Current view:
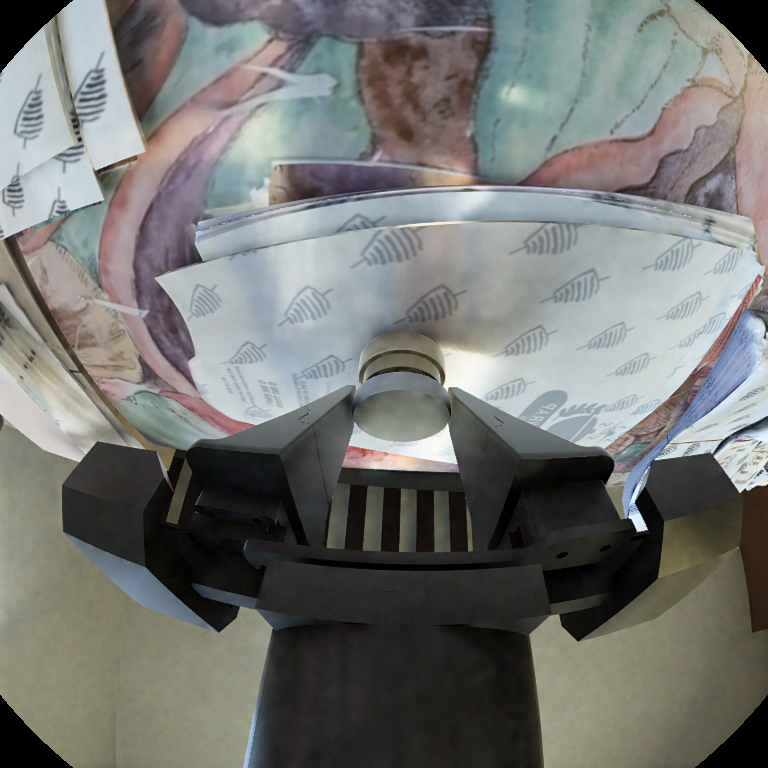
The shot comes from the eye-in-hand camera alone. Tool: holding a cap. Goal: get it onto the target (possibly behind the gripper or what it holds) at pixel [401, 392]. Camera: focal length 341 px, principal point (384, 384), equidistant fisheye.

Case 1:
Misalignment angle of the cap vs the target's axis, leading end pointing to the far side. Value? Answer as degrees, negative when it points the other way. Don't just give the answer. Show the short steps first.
If it were straight, the cap would be seen about 54° from end-on
It's seen about 55° from end-on
Its back end leans 55 - 54 = 1° to the far side, so its leading end points to the near side
=> -1

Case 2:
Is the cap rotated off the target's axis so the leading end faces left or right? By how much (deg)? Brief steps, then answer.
Leading end at (401, 402)
10 mm back along its center line: (401, 423)
If it were straight, that would be at (401, 423)
The difference has a component of 0.1 px right
At about 2.56 px/mm, that's 0.1 / 2.56 = 0.0 mm
Its back end leans asin(0.0 / 10) = 0° that way
=> 0°

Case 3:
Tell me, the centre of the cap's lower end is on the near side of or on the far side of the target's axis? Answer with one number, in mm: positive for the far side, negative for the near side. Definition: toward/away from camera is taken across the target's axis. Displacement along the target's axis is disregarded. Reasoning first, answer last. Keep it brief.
Leading end at (401, 402), target at (401, 392)
Gap along the axis ≈ 7.1 mm
Pushed straight on, it lands at (402, 388)
Its miss has a component of 4.1 px to the near side
Scale that way ≈ 1.44 px/mm
Offset = 4.1 / 1.44 = 2.8 mm
=> -2.8

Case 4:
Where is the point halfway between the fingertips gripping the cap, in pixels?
(405, 393)

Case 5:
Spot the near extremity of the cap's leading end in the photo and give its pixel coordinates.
(402, 370)

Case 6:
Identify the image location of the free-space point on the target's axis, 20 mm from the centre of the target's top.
(400, 433)
